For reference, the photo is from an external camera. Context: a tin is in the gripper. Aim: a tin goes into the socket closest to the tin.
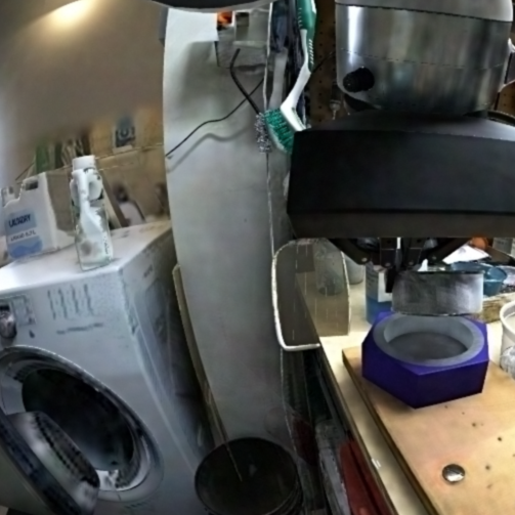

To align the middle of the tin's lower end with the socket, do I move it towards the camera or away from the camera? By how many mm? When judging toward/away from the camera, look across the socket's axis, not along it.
Away, 3 mm
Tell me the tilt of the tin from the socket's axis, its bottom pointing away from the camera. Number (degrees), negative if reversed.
-18
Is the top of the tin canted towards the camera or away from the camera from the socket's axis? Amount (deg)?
Away, 18 degrees
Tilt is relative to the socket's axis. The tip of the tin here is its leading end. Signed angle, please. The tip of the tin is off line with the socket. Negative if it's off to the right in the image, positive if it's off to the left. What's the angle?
-4°
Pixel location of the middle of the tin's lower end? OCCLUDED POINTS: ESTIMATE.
(437, 310)
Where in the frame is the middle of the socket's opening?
(429, 333)
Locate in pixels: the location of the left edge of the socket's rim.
(384, 329)
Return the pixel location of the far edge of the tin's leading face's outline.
(438, 304)
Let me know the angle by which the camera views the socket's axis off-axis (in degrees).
60 degrees
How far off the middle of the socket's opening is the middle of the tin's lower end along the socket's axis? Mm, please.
27 mm
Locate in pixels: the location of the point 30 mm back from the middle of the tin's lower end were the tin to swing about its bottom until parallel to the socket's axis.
(439, 279)
